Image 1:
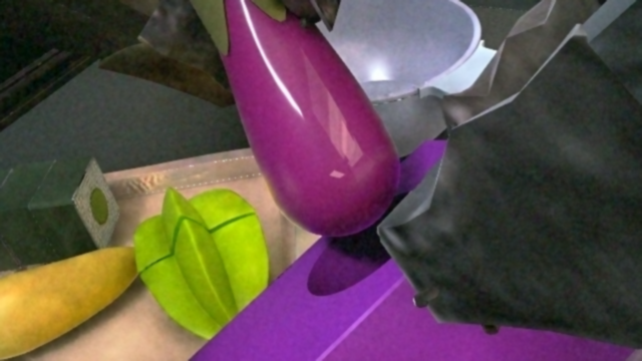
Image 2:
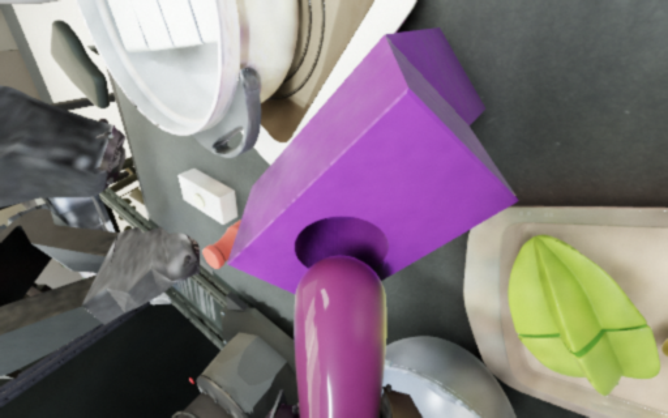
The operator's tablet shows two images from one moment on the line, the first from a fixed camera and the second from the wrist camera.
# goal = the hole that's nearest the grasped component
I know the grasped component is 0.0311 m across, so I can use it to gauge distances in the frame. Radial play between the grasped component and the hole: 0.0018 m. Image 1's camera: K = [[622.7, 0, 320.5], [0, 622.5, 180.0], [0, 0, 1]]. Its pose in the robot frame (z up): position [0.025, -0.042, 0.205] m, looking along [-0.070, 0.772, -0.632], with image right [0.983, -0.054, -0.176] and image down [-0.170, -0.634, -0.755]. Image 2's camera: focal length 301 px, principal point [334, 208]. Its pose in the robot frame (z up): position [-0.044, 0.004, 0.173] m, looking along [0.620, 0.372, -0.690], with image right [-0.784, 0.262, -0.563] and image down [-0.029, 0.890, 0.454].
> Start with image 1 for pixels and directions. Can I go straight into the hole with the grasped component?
No. Tilt the grasped component's rear end 13° left and 15° closer to the camera, pivoting on its leading end. Move the grasped component 1.4 mm left and 1.3 mm closer to the camera. Then push it straight in.
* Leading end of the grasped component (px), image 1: [363, 229]
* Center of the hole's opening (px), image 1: [365, 241]
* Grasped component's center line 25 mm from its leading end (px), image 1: [314, 134]
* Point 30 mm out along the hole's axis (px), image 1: [282, 142]
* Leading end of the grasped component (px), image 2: [340, 257]
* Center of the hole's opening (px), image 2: [341, 249]
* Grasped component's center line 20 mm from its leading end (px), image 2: [340, 314]
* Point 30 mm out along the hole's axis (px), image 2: [342, 329]
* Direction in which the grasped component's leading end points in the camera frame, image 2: [0.01, -0.89, 0.46]
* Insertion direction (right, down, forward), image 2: [0.01, -0.68, 0.73]
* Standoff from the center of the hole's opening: 2.1 mm
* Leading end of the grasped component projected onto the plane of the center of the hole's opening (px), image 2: [340, 253]
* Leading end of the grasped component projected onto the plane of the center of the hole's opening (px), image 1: [369, 235]
